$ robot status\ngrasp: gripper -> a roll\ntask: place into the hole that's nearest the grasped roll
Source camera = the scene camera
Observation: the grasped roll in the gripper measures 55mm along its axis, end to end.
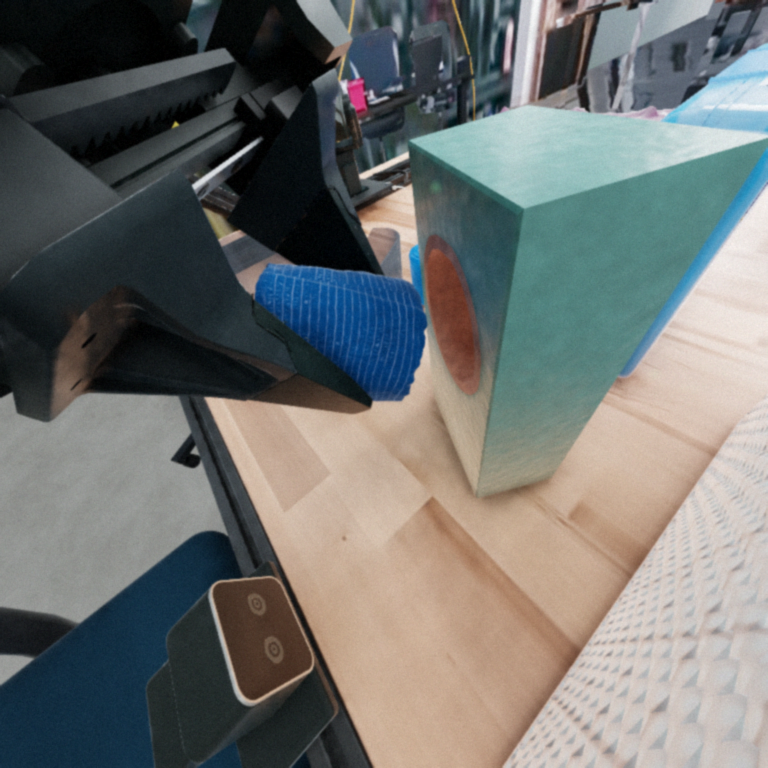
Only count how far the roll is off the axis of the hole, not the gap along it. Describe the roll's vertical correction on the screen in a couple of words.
Move it up

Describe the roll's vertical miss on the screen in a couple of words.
Too far down
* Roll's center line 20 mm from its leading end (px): (359, 338)

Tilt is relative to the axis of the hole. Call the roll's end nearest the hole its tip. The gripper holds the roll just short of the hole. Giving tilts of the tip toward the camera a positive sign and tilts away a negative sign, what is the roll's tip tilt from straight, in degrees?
-11°
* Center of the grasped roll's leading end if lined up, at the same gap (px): (404, 331)
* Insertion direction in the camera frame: [0.96, -0.27, -0.02]
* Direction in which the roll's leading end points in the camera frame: [0.98, 0.06, 0.21]
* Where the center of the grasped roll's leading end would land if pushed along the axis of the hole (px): (450, 331)
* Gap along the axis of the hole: 18.5 mm

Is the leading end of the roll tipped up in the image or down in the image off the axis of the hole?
Down

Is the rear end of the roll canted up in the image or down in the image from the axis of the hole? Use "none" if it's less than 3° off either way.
Up
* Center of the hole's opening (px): (447, 319)
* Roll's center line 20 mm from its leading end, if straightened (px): (360, 356)
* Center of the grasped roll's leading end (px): (407, 343)
